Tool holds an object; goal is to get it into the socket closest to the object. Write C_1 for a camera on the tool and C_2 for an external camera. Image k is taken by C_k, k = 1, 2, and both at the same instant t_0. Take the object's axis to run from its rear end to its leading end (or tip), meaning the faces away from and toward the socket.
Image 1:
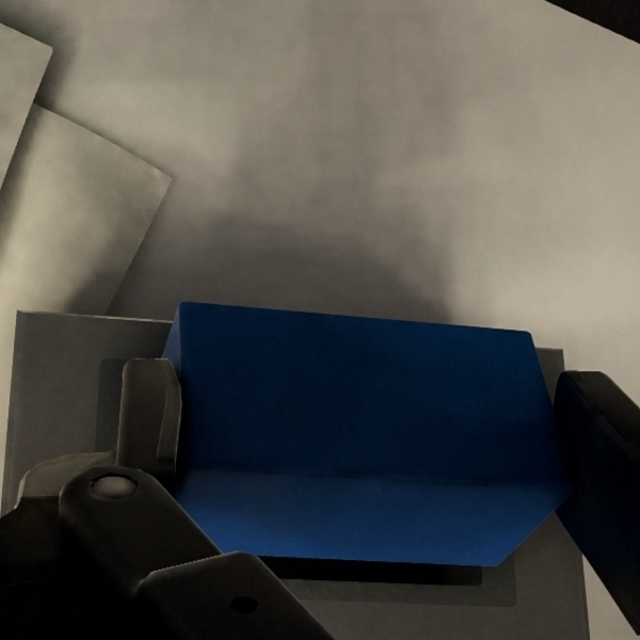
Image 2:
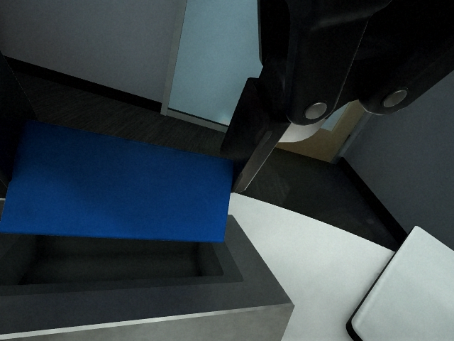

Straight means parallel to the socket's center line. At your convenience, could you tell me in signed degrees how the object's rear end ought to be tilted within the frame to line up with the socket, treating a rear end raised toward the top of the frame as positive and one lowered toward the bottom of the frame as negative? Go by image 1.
-18°
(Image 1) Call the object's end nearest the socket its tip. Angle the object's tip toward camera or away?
away
